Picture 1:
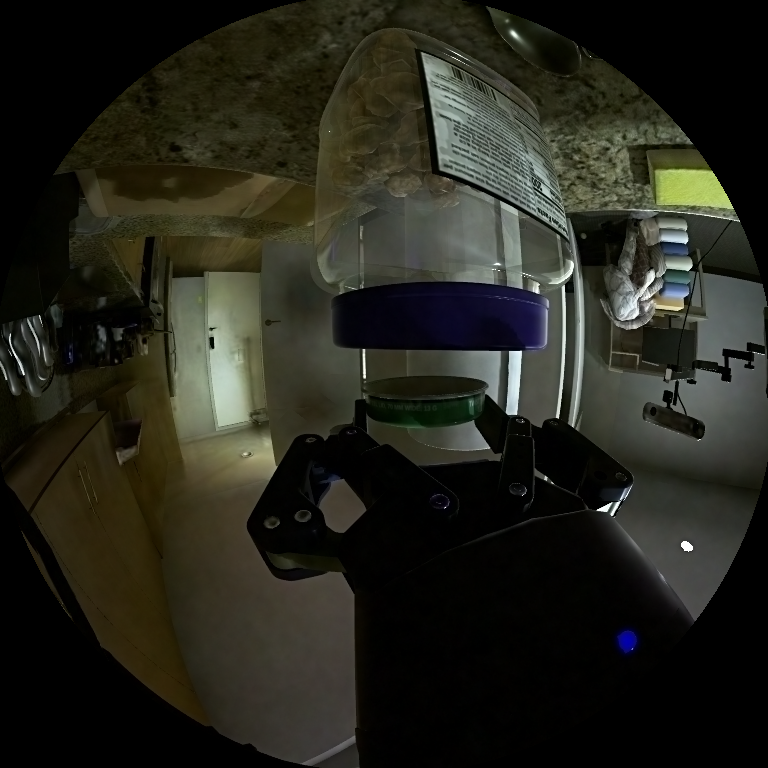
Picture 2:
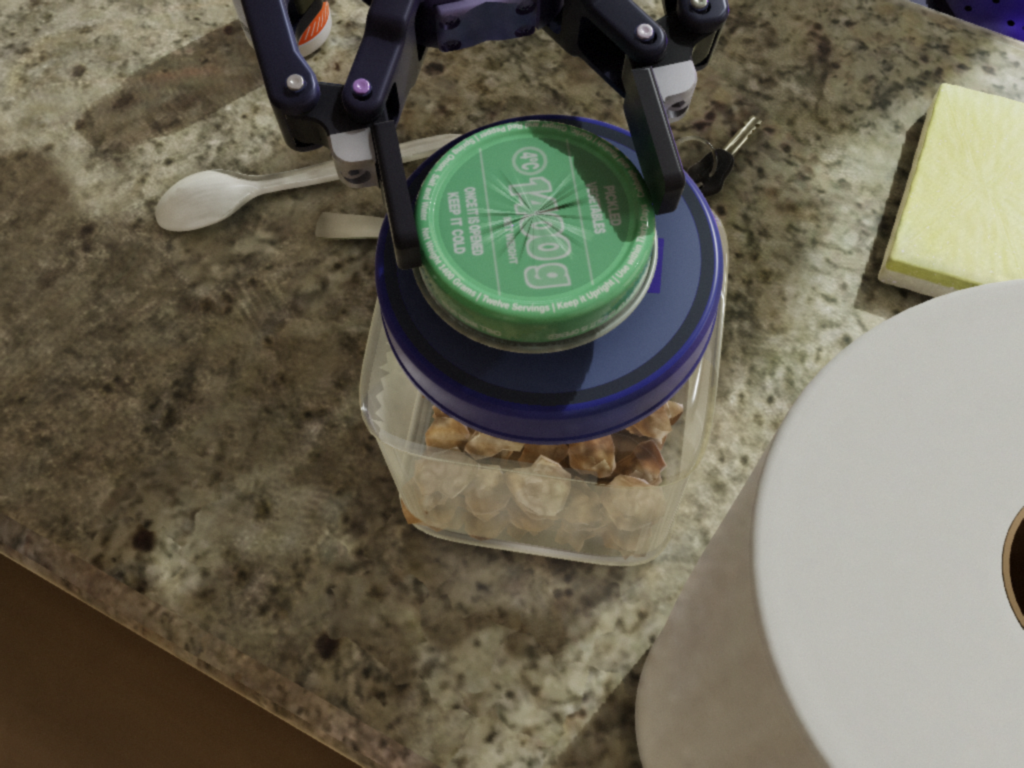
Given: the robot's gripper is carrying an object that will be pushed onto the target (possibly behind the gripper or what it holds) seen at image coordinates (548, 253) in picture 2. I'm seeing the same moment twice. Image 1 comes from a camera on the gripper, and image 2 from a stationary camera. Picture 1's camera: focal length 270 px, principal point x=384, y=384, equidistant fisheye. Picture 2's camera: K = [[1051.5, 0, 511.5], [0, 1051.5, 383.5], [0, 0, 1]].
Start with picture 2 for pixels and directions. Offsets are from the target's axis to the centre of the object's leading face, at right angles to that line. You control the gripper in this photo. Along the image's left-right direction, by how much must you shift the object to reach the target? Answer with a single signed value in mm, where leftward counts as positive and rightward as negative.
-4.5 mm
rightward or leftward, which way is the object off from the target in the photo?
leftward
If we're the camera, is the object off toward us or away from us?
toward us
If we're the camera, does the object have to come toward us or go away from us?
away from us
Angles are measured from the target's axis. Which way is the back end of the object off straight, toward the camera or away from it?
Away from the camera, by 2°.
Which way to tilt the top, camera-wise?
Toward the camera.
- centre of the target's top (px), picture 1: x=439, y=344
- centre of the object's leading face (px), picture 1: x=424, y=383
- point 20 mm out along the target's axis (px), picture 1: x=439, y=381
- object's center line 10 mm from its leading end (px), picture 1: x=424, y=400
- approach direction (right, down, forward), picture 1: [-0.02, -0.98, -0.18]
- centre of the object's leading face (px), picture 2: x=533, y=244
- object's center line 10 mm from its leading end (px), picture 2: x=533, y=225
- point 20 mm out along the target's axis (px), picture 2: x=548, y=219
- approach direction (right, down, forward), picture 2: [0.03, 0.40, 0.92]
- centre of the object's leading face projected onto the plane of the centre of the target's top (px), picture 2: x=534, y=281
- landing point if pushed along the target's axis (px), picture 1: x=424, y=344
